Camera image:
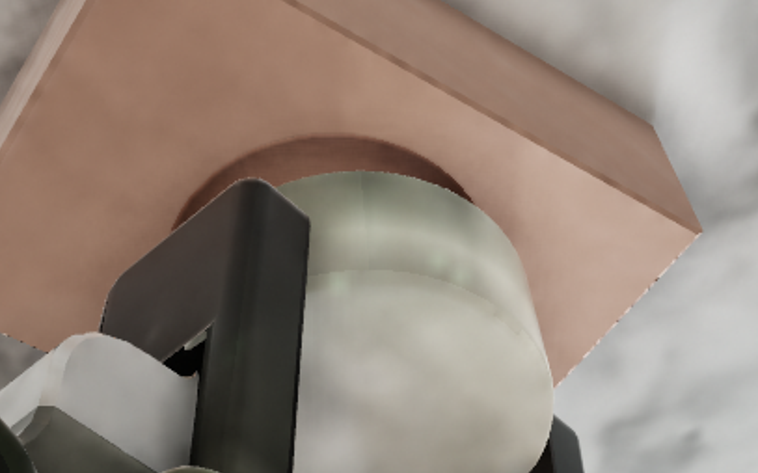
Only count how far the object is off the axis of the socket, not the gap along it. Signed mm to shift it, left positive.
2.3 mm
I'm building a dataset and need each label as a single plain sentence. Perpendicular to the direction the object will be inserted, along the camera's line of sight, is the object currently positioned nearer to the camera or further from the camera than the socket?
It is positioned nearer to the camera.
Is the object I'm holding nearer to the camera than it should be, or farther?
It's nearer than it should be.
